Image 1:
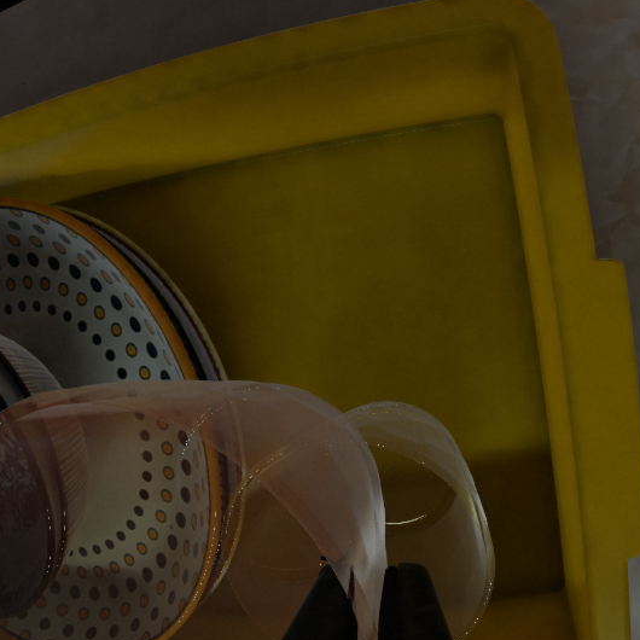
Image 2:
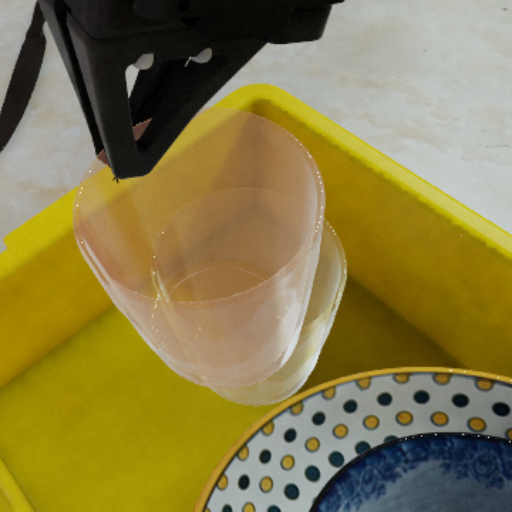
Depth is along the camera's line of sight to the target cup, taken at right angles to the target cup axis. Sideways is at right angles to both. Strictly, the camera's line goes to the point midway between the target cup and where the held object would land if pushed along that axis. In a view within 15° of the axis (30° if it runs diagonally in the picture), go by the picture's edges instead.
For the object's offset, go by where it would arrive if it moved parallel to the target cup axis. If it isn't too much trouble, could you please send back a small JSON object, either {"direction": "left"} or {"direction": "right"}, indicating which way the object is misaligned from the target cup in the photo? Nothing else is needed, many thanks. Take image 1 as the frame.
{"direction": "left"}
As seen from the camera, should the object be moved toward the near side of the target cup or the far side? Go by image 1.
far
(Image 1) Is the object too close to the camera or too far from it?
Too close
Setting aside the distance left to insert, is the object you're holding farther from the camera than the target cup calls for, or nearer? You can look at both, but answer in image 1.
Nearer
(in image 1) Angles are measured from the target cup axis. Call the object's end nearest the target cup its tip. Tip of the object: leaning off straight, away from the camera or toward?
Away
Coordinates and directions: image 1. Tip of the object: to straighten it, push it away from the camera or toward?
Toward
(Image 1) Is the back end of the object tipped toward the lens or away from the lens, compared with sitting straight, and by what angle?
Toward the lens, 3°
